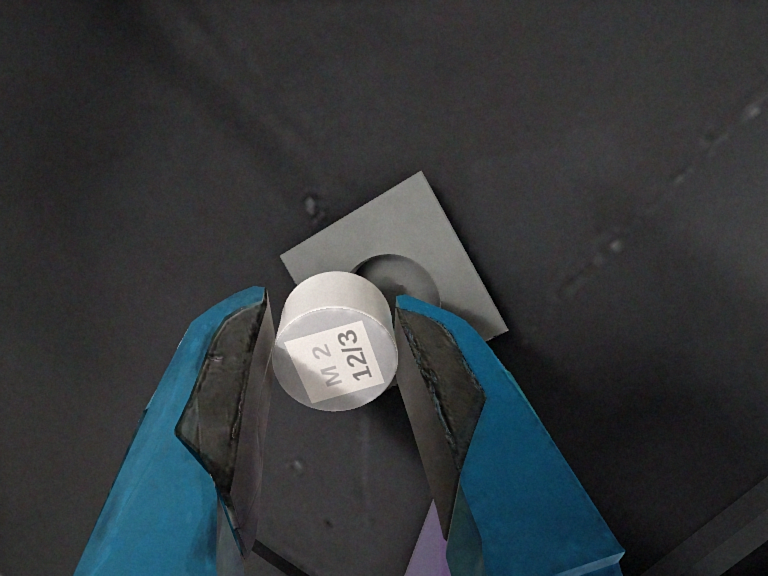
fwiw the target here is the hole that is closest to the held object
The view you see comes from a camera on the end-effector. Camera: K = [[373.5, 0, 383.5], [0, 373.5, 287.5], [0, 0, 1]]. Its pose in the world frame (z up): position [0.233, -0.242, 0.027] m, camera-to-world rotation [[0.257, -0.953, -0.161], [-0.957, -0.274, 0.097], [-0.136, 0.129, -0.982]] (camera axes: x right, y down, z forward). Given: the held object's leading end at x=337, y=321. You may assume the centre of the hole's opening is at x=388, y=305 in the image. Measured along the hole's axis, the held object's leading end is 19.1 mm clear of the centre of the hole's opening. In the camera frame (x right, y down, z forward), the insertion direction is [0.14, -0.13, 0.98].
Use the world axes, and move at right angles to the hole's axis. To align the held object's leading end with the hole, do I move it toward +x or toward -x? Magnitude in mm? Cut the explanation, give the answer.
+x, 8 mm
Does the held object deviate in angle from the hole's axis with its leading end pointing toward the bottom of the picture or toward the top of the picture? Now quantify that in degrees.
up, 16.0°
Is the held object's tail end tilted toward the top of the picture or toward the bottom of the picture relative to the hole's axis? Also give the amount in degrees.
down, 16.0°
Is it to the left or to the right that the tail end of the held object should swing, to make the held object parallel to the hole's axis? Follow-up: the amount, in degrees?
left, 13.5°
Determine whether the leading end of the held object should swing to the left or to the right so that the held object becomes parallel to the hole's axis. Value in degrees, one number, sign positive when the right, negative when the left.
13.5
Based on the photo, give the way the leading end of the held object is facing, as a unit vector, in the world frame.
[0.21, 0.30, -0.93]
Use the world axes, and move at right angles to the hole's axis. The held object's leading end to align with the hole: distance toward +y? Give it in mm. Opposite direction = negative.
-16
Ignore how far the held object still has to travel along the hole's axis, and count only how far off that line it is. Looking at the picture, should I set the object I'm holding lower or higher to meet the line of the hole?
higher
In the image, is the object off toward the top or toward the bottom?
Bottom
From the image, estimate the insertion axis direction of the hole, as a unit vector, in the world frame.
[0.00, 0.00, -1.00]
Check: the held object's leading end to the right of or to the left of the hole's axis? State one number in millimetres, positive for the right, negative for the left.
-17
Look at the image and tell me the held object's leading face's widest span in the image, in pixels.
109 px
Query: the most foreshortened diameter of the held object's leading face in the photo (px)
95 px
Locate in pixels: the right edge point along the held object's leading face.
x=391, y=317
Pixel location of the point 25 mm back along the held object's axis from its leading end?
x=336, y=359
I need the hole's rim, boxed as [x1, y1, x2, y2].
[338, 254, 440, 355]
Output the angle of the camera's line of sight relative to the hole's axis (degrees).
12.5°
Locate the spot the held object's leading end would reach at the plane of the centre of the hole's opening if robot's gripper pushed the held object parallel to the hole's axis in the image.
x=348, y=312
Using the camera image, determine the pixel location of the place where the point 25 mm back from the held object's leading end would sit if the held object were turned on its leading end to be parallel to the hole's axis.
x=316, y=339
